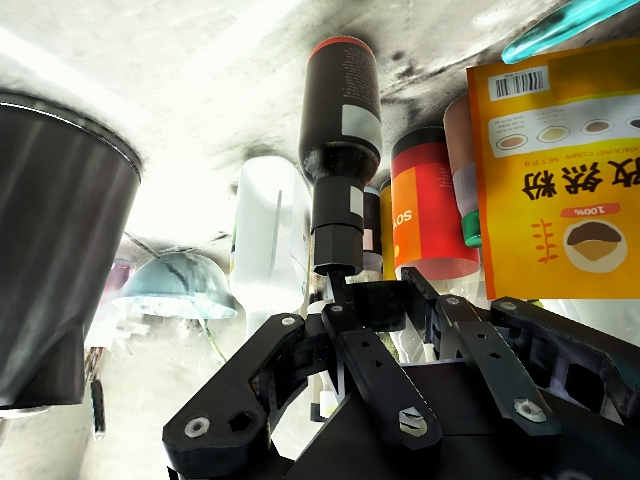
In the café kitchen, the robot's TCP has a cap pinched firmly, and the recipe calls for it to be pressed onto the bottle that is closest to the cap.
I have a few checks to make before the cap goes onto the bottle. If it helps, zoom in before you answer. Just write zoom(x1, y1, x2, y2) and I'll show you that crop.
zoom(290, 200, 470, 380)
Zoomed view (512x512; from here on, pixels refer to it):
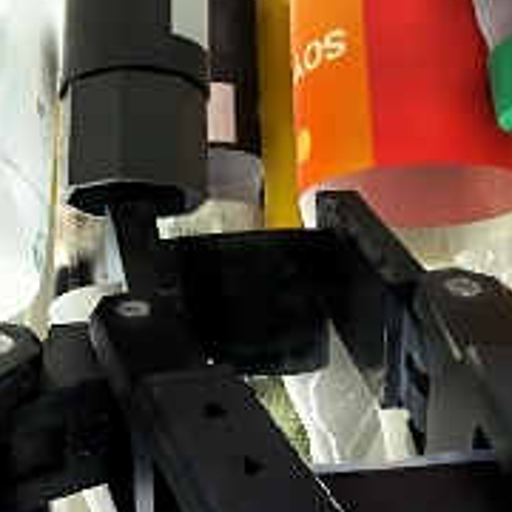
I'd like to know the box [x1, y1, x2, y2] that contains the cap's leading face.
[137, 227, 318, 243]
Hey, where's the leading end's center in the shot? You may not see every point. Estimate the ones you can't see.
(227, 235)
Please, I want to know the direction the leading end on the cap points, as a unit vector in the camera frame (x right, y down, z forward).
[-0.08, -0.98, 0.18]
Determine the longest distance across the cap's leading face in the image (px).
182 px
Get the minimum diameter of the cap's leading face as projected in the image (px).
7 px
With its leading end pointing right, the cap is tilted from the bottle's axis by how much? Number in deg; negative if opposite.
-5
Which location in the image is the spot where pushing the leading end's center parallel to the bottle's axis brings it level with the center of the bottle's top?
(226, 202)
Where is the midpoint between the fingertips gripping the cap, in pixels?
(231, 247)
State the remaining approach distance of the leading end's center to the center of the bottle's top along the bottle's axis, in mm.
6.3 mm
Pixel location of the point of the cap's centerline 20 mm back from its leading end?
(238, 347)
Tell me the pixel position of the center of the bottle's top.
(131, 201)
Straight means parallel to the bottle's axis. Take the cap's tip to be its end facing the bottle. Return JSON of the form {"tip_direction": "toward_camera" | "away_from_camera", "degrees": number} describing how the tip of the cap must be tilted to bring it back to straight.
{"tip_direction": "away_from_camera", "degrees": 12}
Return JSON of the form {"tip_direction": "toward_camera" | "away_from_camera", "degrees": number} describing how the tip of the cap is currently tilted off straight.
{"tip_direction": "toward_camera", "degrees": 12}
